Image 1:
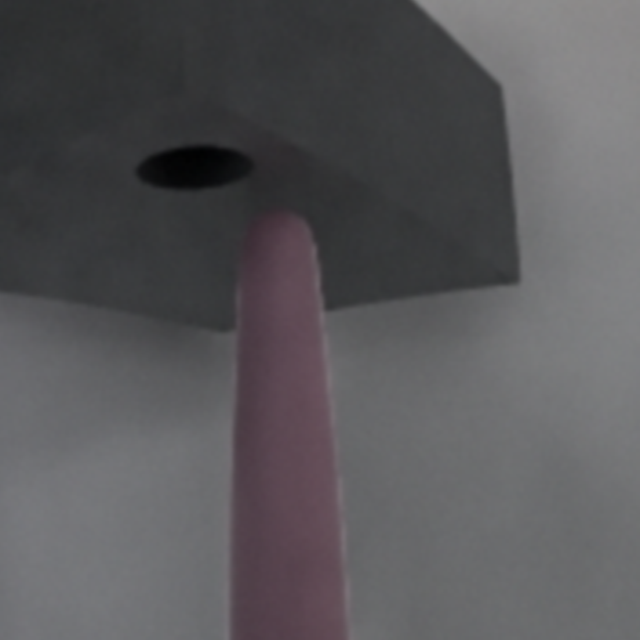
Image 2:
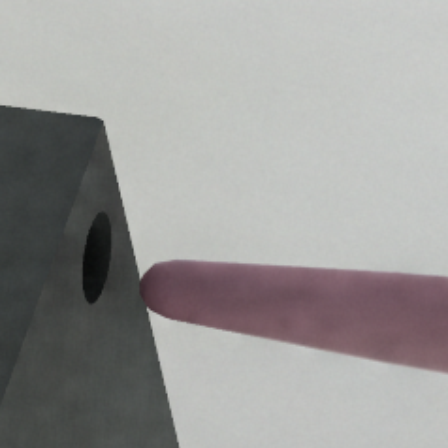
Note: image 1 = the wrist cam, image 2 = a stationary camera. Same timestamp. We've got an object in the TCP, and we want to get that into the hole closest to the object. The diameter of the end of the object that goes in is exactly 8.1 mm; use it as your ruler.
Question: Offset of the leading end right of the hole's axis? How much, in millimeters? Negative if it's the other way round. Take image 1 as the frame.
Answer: +6
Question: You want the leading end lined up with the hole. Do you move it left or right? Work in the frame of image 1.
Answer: Left
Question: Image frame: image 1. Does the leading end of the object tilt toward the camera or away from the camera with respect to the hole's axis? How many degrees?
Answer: 1 deg away
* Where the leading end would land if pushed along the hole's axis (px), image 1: (275, 183)
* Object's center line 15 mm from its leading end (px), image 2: (294, 305)
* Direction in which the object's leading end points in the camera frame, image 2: [-0.94, -0.12, 0.33]
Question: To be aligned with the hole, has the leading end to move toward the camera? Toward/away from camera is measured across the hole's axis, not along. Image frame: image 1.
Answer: Yes
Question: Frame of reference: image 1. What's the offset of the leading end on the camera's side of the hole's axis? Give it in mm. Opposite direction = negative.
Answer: -4
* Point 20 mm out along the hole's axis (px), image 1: (207, 412)
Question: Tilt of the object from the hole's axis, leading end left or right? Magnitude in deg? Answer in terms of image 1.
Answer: 1 deg right
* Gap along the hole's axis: 3 mm
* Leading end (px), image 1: (276, 214)
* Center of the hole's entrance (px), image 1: (195, 169)
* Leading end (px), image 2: (143, 285)
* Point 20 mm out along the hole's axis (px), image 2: (302, 285)
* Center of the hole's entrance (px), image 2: (96, 257)
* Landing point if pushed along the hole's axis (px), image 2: (114, 281)
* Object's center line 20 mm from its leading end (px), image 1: (283, 450)
